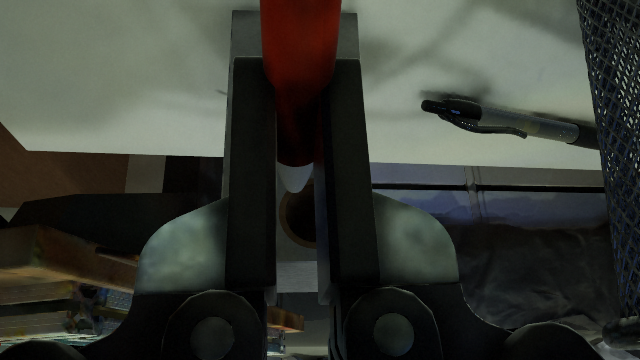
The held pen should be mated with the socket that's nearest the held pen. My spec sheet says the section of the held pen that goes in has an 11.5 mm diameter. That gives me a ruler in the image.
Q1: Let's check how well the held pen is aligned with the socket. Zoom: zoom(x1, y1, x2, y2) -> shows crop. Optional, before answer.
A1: zoom(150, 50, 410, 310)
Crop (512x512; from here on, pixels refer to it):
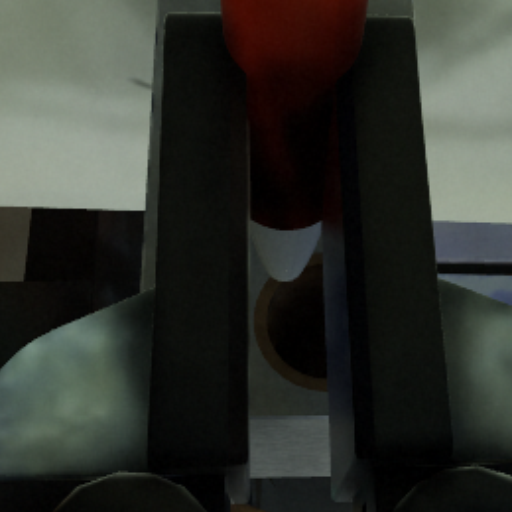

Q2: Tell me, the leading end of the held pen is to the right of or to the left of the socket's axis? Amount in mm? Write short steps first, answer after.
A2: Leading end at (284, 267), socket at (326, 320)
Gap along the axis ≈ 23.8 mm
Pushed straight in, it lands at (282, 330)
Its miss has a component of 43.2 px to the left
Scale that way ≈ 7.14 px/mm
Offset = 43.2 / 7.14 = 6.1 mm
Final answer: Left, 6.1 mm

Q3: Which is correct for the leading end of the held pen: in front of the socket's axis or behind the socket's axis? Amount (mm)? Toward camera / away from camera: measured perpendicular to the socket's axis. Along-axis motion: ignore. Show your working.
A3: Leading end at (284, 267), socket at (326, 320)
Gap along the axis ≈ 23.8 mm
Pushed straight in, it lands at (282, 330)
Its miss has a component of 15.4 px toward the viewer
Scale that way ≈ 6.79 px/mm
Offset = 15.4 / 6.79 = 2.3 mm
Final answer: In front, 2.3 mm

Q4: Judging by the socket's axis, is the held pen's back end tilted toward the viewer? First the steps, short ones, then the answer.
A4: If it were straight, the held pen would be seen about 22° from end-on
It's seen about 31° from end-on
Its back end leans 31 - 22 = 9° away from the viewer, so its leading end points toward the viewer
Final answer: No

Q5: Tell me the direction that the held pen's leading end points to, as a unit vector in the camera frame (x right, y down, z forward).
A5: [-0.06, 0.52, 0.85]
